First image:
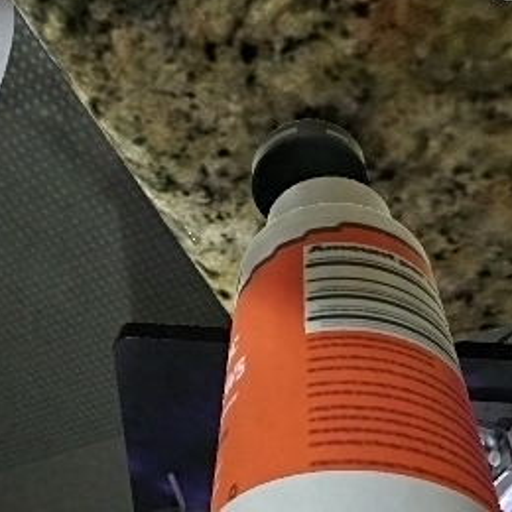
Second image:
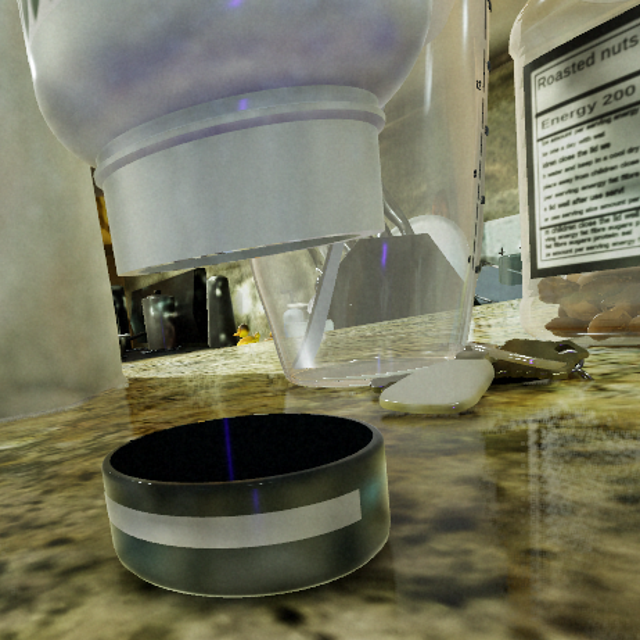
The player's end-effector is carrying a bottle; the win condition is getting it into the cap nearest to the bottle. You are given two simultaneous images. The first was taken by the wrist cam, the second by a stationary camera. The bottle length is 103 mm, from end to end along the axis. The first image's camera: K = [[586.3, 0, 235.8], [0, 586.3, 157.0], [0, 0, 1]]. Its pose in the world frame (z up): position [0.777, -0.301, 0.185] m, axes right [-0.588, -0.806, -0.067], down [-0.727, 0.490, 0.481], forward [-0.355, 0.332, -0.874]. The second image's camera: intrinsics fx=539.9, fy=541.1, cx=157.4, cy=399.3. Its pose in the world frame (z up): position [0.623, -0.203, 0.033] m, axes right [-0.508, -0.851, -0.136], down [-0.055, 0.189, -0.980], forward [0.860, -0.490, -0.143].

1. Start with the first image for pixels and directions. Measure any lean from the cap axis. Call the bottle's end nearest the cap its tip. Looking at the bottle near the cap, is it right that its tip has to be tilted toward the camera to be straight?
No
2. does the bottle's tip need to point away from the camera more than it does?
yes
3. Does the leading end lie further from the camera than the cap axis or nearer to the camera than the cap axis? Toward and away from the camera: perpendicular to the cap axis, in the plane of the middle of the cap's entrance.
Nearer
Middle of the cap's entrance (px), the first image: (309, 188)
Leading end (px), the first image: (328, 228)
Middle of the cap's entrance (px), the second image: (236, 441)
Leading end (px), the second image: (245, 255)
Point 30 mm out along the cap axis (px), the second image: (211, 230)
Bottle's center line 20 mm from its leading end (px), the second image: (226, 104)
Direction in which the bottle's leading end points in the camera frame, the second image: [0.16, 0.97, 0.19]
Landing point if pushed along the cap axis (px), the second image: (264, 434)
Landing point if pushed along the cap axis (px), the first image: (323, 182)
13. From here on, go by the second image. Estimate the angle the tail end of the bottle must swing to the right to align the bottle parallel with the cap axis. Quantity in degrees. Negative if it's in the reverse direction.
1
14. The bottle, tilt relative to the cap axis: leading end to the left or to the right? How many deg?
1° right
